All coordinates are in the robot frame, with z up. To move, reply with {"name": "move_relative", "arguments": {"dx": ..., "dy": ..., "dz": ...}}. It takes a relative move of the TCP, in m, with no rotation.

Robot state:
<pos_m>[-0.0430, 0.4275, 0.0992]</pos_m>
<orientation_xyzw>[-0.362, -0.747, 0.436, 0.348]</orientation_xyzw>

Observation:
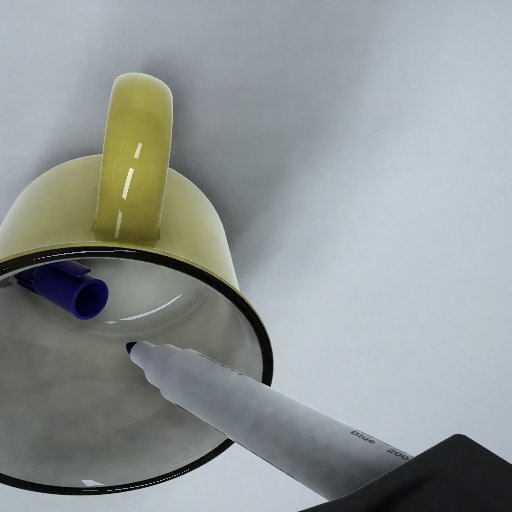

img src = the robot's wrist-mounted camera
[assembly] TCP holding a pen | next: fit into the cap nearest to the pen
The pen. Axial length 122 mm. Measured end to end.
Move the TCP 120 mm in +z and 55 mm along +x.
{"name": "move_relative", "arguments": {"dx": 0.0550, "dy": 0.0000, "dz": 0.1200}}
